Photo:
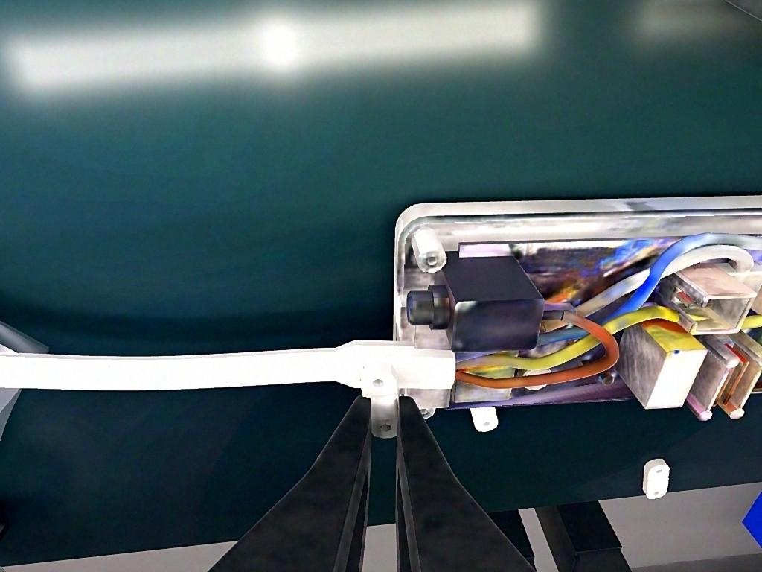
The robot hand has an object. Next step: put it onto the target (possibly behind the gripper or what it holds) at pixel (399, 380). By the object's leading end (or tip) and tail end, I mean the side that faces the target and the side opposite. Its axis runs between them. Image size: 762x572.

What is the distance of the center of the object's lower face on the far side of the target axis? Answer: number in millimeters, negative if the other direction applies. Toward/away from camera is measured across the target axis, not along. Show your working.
Leading end at (382, 396), target at (399, 380)
Gap along the axis ≈ 7.2 mm
Pushed straight on, it lands at (380, 375)
Its miss has a component of 7.5 px toward the camera
Scale that way ≈ 3.08 px/mm
Offset = 7.5 / 3.08 = 2.4 mm
So: -2.4
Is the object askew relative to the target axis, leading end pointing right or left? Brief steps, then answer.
Leading end at (382, 396)
10 mm back along its center line: (381, 430)
If it were straight, that would be at (386, 430)
The difference has a component of 5.1 px left
At about 4.73 px/mm, that's 5.1 / 4.73 = 1.1 mm
Its tail end leans asin(1.1 / 10) = 6° that way, so its leading end points right
So: right
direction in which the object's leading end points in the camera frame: [0.04, -0.52, 0.85]
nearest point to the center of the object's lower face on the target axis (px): (403, 401)
